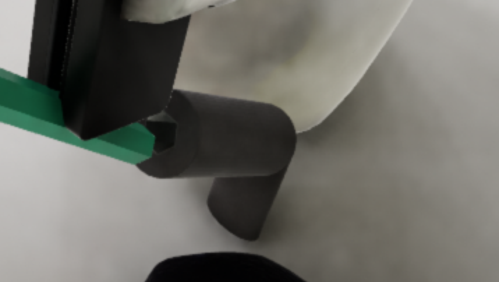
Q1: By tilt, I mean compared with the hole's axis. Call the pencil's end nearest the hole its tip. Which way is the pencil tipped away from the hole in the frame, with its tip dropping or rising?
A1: dropping
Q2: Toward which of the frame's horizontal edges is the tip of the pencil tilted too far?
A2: Toward the bottom edge
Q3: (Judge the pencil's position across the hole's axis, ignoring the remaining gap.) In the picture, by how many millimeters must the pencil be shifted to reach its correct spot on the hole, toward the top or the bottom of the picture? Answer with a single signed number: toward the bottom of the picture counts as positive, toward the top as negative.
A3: -2.9 mm
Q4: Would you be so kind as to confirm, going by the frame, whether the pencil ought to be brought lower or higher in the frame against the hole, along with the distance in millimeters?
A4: Higher, 2.9 mm
